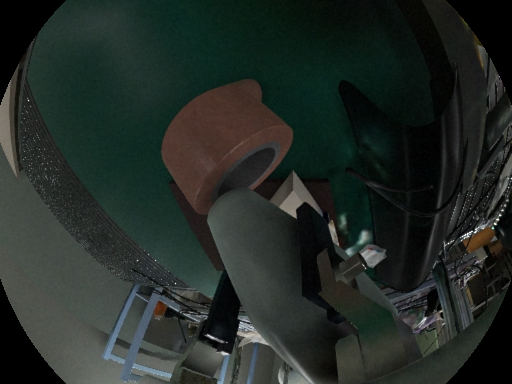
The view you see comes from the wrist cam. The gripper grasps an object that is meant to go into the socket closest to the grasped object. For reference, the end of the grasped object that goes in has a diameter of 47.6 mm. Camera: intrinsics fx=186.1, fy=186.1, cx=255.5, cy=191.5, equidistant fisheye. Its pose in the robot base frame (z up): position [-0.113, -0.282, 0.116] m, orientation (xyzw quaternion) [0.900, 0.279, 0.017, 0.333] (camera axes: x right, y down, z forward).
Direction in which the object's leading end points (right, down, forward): [-0.63, -0.75, 0.22]

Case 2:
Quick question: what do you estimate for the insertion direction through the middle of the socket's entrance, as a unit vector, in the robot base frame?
[-0.85, 0.00, -0.52]

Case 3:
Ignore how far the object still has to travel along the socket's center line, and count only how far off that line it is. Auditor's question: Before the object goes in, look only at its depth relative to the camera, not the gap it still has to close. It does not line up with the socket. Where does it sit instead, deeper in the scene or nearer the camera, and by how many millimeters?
Nearer the camera, 5 mm

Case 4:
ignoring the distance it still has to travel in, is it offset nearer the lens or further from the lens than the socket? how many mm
nearer the lens, 5 mm
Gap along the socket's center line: 3 mm

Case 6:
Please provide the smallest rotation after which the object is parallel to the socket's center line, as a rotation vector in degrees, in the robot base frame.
[0, 1, 1]
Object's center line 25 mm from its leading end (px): (246, 228)
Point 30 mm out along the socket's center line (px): (277, 208)

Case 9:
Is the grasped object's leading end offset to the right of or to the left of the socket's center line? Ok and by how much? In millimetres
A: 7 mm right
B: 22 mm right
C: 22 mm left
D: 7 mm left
C

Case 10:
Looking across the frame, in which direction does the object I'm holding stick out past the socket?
To the left.
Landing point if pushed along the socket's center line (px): (220, 194)
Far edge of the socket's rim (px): (252, 184)
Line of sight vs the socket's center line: 72 degrees
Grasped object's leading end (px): (222, 197)

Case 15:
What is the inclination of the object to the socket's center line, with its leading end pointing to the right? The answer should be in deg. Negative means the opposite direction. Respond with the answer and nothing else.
+1

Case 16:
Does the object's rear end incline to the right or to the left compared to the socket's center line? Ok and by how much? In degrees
1 degree left
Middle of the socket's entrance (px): (247, 174)
